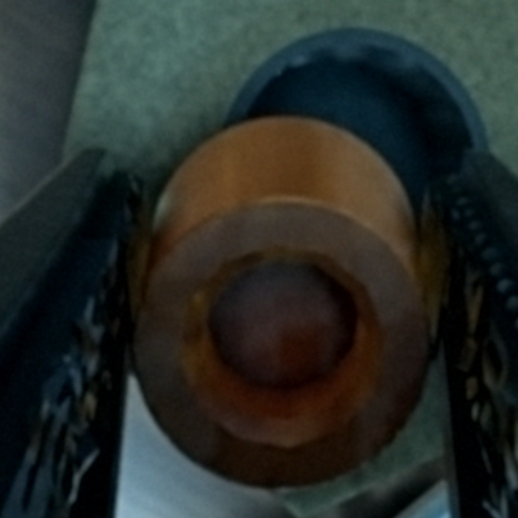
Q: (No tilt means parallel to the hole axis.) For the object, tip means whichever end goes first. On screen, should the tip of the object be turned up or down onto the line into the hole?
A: down
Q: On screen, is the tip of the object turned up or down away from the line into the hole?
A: up
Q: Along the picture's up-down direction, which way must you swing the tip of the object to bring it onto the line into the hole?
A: Downward
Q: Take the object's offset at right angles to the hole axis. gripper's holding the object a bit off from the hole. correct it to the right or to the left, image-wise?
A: to the right
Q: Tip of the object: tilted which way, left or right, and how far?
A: 10° to the right
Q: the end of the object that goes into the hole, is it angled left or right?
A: right
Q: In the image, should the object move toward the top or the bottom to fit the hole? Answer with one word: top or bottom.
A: top
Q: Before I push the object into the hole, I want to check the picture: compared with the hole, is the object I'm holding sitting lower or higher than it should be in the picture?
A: lower
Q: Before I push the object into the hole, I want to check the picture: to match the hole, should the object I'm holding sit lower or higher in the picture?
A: higher
